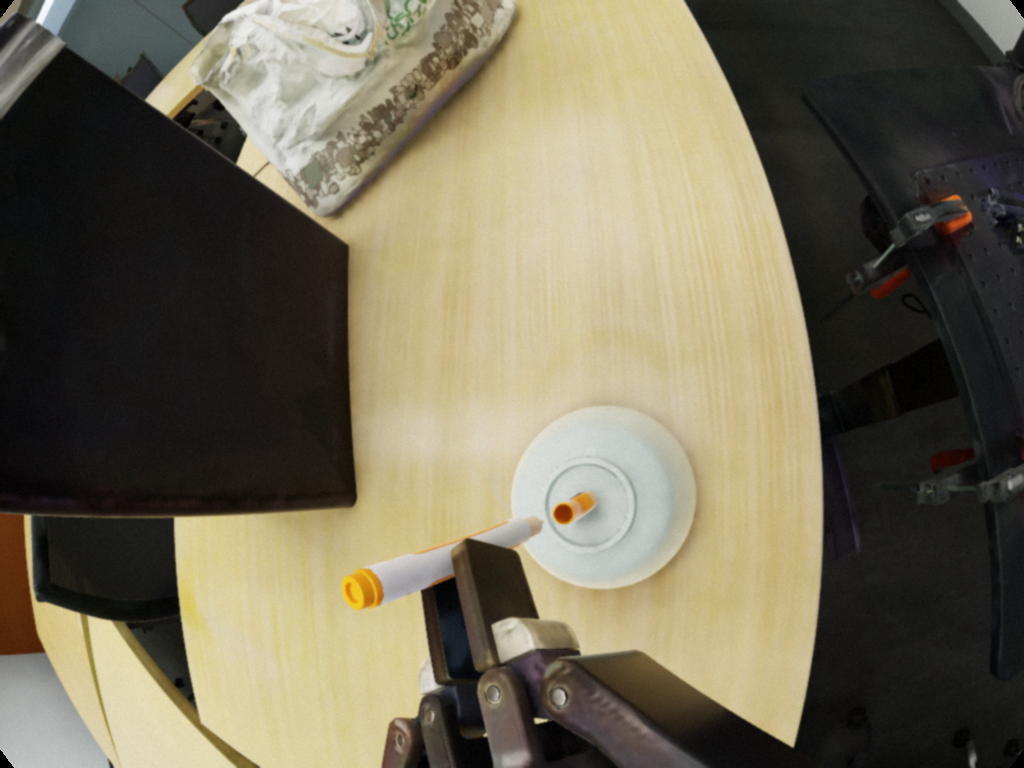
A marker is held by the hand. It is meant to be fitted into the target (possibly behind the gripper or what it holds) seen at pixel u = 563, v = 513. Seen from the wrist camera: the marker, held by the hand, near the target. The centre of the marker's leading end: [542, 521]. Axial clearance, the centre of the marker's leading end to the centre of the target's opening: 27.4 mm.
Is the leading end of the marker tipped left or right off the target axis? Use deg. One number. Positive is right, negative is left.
11.8

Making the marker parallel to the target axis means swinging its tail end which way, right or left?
Right

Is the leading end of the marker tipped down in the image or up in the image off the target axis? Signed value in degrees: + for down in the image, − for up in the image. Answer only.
-6.5

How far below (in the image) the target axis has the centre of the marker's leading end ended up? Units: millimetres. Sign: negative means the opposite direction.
1

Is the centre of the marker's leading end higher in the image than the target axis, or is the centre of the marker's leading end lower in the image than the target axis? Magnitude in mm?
Lower, 1 mm

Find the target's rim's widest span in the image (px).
19 px

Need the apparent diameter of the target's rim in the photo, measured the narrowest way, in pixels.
19 px

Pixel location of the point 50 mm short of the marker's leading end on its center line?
[465, 554]

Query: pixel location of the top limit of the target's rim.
[563, 504]

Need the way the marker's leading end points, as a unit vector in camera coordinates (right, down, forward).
[0.53, 0.06, 0.85]

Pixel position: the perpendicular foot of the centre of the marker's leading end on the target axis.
[547, 520]
